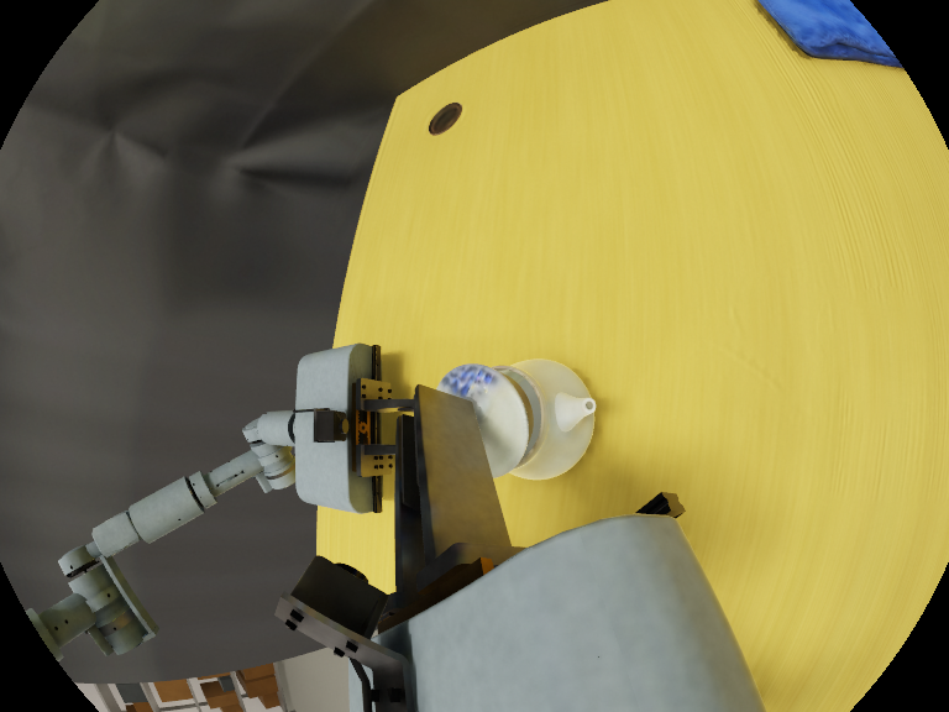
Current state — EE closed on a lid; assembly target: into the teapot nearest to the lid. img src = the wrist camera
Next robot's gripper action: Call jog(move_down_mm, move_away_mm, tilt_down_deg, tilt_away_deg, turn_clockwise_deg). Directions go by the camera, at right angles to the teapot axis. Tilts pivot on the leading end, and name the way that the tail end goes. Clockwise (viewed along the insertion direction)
jog(0.8, 2.6, -14, 0, 0)
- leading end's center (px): [492, 416]
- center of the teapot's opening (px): [496, 417]
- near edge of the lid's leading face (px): [534, 418]
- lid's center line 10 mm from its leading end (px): [482, 420]
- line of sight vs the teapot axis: 33 deg
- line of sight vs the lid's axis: 36 deg
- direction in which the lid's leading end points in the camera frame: [0.60, -0.08, 0.80]
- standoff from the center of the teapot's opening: 7.5 mm
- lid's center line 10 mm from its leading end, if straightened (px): [482, 415]
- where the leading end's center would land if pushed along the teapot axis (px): [499, 416]
